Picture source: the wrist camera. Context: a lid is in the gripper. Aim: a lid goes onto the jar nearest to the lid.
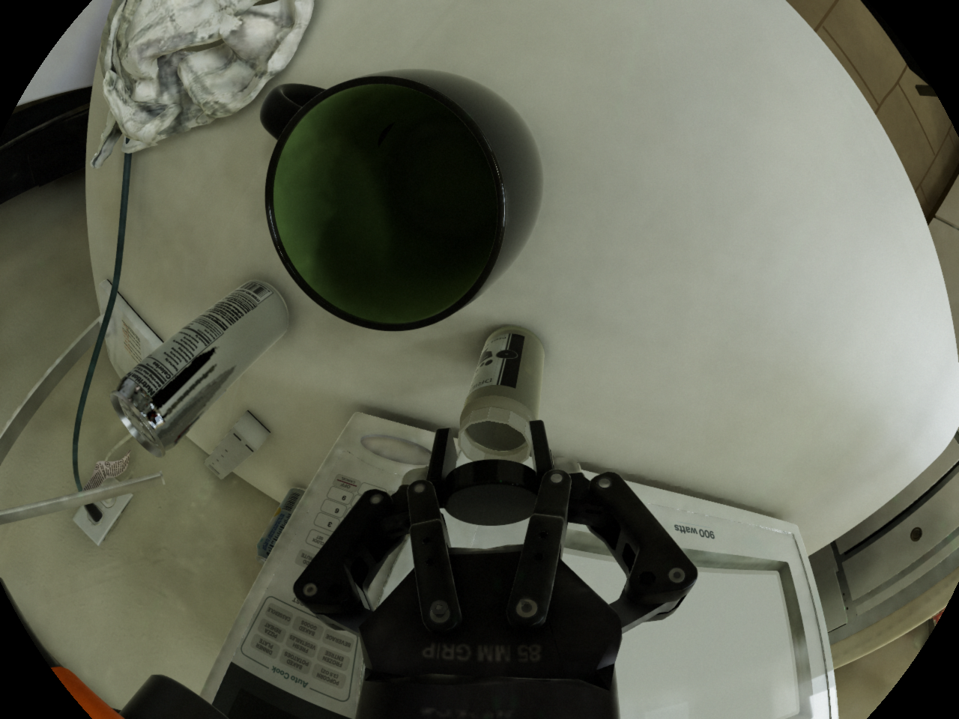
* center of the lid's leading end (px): (492, 485)
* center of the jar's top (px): (493, 446)
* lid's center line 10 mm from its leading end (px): (492, 503)
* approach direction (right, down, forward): [0.19, -0.56, 0.80]
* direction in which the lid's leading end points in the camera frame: [0.01, -0.65, 0.76]
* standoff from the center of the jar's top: 24 mm
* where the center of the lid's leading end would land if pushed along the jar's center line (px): (500, 447)
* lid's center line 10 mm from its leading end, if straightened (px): (488, 502)
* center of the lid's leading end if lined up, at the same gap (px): (485, 483)

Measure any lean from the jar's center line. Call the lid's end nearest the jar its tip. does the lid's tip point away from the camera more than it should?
no

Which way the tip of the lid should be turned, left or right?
It should be turned to the right.

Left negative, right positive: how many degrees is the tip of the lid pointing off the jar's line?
-11°
